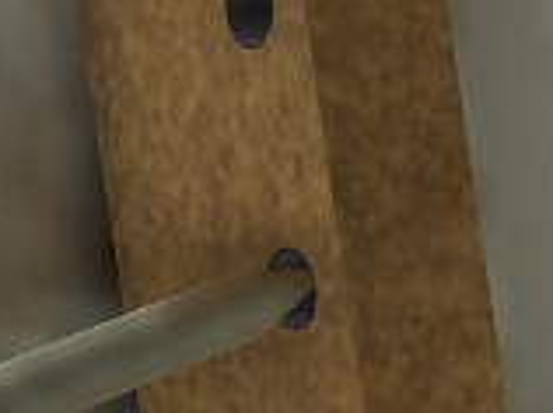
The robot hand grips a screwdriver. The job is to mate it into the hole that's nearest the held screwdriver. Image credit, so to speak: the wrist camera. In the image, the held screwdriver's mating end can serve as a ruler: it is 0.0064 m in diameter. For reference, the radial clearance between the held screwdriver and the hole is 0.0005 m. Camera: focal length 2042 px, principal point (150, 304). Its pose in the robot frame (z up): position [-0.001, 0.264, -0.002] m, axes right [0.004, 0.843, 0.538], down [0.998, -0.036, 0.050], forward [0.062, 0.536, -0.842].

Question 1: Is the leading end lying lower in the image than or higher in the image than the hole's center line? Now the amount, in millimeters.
higher, 0.6 mm
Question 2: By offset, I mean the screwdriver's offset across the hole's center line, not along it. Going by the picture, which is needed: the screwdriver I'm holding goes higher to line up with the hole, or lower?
lower
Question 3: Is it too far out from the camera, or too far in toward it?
Too far in toward the camera, 4.7 mm.
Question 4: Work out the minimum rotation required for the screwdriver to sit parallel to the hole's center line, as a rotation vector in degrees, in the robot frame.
[2, 0, -10]
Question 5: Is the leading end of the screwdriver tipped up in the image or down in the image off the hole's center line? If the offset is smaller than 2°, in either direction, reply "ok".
up
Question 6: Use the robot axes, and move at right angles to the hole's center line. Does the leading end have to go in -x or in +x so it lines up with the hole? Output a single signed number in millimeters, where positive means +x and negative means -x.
+1.2
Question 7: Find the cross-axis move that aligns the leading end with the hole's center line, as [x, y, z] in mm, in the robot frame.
[1.2, 0.1, -4.5]
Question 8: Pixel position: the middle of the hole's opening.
(291, 289)
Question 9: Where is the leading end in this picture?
(308, 279)
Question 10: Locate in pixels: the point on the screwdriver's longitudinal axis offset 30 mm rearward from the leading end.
(46, 387)
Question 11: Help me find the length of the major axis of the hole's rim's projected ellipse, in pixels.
77 px
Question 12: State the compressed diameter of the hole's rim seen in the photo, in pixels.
45 px
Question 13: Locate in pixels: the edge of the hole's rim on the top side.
(285, 251)
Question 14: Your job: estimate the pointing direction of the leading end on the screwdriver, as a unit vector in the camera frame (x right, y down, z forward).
[0.79, -0.31, 0.52]
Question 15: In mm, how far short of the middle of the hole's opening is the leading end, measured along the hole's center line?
1.2 mm
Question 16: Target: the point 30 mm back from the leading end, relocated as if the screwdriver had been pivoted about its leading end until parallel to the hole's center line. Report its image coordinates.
(29, 325)
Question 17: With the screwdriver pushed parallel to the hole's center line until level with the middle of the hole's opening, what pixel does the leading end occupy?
(319, 278)
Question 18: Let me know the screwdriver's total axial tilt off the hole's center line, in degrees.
11°
